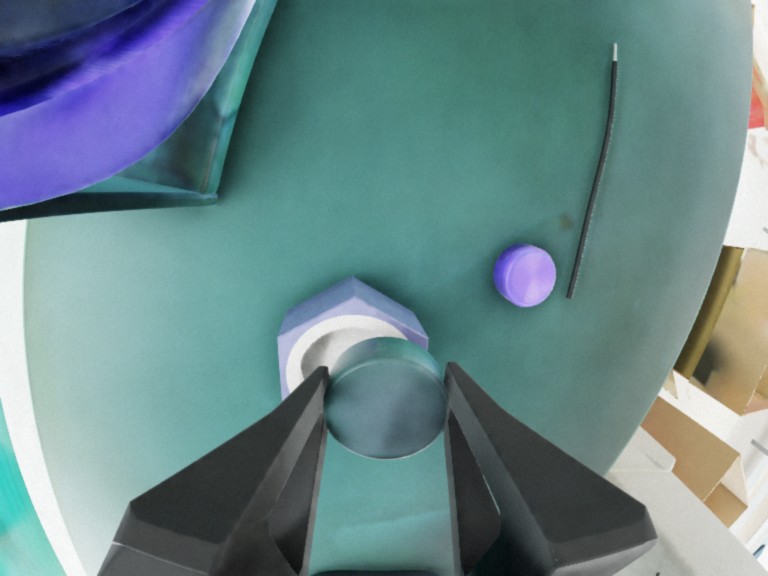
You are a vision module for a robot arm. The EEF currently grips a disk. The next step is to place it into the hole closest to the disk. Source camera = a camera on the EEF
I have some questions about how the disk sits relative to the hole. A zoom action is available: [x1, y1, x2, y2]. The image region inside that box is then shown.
[270, 230, 570, 530]
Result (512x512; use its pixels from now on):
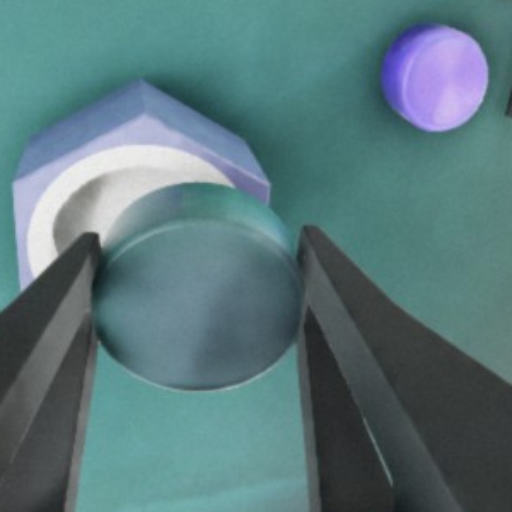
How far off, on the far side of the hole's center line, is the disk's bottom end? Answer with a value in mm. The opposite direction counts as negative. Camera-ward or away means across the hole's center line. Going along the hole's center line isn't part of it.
-0.6
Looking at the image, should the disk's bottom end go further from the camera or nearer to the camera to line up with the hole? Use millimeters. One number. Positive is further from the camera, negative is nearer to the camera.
0.6
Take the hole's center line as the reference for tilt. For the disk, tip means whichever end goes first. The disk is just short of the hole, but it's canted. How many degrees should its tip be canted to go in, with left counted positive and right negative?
+7°
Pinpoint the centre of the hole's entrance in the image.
(141, 251)
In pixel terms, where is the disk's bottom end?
(197, 270)
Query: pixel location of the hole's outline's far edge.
(155, 324)
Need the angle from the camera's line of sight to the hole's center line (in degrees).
30
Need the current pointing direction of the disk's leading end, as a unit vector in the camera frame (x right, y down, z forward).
[0.00, -0.28, 0.96]
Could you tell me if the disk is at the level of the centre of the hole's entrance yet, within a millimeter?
no
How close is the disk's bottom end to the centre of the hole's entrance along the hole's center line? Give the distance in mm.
11.7 mm
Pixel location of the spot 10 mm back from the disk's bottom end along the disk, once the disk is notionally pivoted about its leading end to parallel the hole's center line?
(204, 298)
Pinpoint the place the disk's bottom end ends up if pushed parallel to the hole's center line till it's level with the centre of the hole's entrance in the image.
(190, 241)
